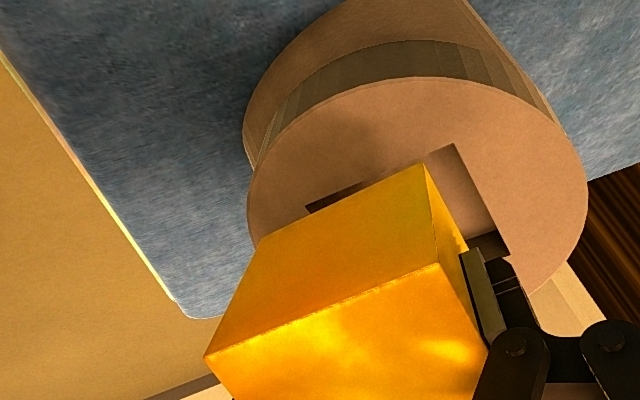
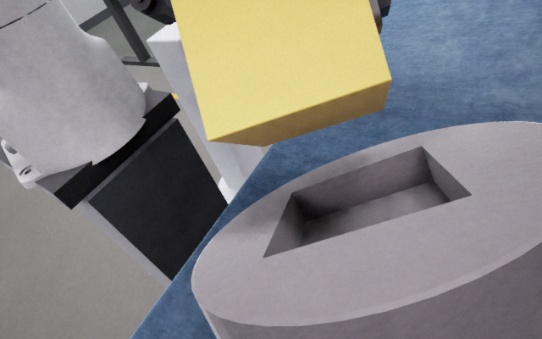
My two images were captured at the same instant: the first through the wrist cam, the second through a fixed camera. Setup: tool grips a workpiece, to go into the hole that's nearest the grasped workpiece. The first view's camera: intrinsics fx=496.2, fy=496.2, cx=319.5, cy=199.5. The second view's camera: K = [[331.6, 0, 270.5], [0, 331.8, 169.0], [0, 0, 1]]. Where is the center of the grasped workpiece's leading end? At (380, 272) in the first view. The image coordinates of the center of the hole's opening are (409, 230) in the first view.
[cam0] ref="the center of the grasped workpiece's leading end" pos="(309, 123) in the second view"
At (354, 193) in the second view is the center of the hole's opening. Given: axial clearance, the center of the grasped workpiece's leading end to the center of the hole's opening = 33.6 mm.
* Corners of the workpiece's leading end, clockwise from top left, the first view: (261, 237), (422, 160), (499, 307), (346, 362)
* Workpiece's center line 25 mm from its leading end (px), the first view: (378, 310)
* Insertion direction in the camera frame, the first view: [0.08, -0.63, 0.77]
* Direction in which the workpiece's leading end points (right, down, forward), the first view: [0.13, -0.41, 0.90]
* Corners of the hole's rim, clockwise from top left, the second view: (292, 192), (421, 145), (472, 195), (262, 258)
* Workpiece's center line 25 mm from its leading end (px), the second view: (294, 70)
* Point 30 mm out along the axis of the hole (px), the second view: (327, 128)
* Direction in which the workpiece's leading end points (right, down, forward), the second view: [0.26, 0.96, -0.04]
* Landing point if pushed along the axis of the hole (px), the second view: (336, 188)
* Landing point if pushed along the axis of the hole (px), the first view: (379, 216)
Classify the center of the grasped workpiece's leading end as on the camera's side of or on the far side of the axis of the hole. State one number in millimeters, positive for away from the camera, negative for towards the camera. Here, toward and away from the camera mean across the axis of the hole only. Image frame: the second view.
14.9
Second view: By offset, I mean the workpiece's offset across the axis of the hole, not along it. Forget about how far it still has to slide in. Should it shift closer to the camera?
Yes
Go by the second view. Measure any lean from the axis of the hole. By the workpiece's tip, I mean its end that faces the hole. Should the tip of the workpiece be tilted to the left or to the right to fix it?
The tip should be tilted to the right.
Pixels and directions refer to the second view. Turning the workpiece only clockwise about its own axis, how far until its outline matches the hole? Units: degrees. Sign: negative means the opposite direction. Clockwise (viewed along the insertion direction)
1
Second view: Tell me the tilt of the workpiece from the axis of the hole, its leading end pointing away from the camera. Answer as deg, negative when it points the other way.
-14
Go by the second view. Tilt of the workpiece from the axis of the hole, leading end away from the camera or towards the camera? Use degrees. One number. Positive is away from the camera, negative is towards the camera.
-14
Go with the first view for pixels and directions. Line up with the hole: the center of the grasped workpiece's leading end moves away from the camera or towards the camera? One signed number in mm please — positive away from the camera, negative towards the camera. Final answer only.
9.5
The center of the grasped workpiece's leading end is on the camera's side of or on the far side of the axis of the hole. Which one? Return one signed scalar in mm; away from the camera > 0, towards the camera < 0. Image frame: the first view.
-9.5
